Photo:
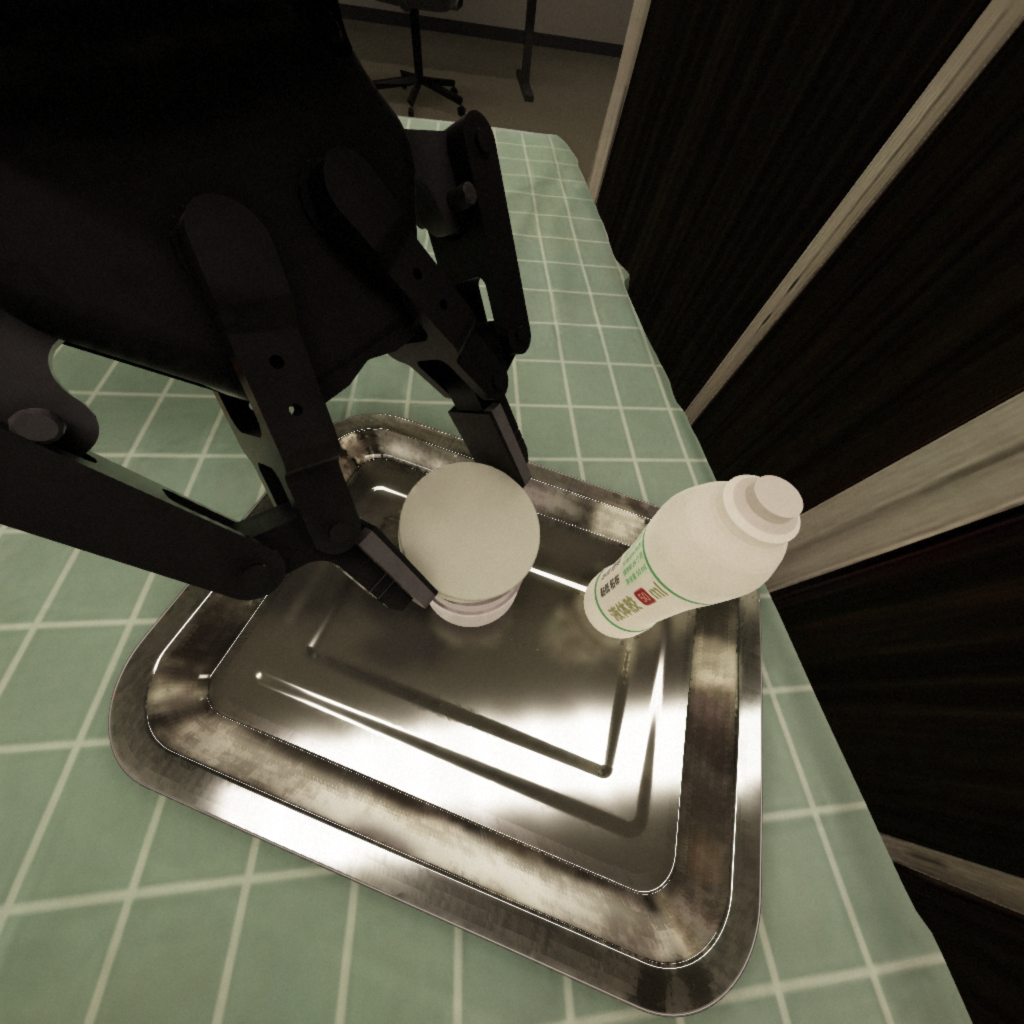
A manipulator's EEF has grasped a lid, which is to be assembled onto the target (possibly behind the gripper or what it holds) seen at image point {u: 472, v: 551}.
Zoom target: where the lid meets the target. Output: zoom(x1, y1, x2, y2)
zoom(390, 390, 610, 610)
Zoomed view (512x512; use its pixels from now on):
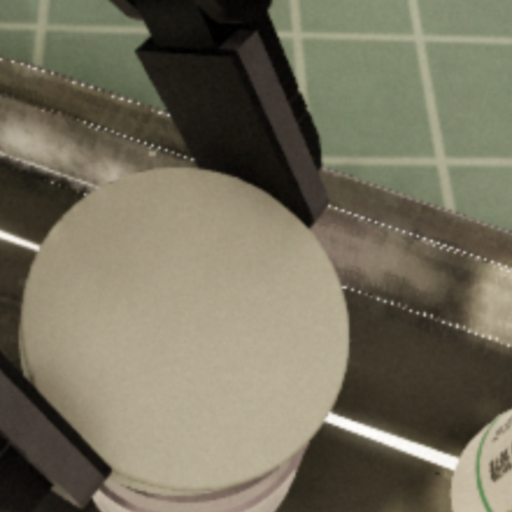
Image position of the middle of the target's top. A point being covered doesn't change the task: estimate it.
(191, 374)
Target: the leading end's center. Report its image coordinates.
(181, 336)
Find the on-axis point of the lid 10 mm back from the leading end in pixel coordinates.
(194, 321)
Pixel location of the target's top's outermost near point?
(192, 503)
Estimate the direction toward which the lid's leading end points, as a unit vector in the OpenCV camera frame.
[-0.31, 0.29, 0.90]
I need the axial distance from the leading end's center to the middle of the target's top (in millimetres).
8.7 mm
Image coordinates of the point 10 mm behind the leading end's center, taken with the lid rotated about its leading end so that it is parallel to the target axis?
(181, 310)
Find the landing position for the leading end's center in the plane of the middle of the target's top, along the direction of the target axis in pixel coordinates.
(181, 356)
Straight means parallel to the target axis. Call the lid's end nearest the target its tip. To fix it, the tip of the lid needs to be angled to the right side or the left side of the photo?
It needs to be angled to the right side.
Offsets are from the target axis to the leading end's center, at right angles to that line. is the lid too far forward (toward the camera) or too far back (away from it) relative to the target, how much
too far back, 3.6 mm
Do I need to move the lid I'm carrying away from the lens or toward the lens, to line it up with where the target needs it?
I need to move it toward the lens.
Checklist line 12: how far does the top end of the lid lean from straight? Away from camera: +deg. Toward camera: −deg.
-10.6°
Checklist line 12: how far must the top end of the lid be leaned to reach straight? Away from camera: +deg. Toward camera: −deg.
10.6°
